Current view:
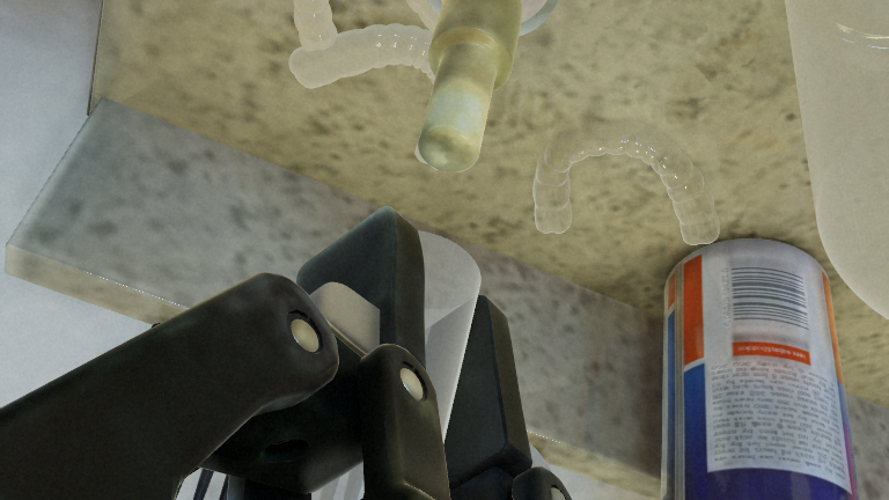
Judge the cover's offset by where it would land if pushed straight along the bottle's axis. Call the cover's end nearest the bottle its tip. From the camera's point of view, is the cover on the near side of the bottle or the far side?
The far side.
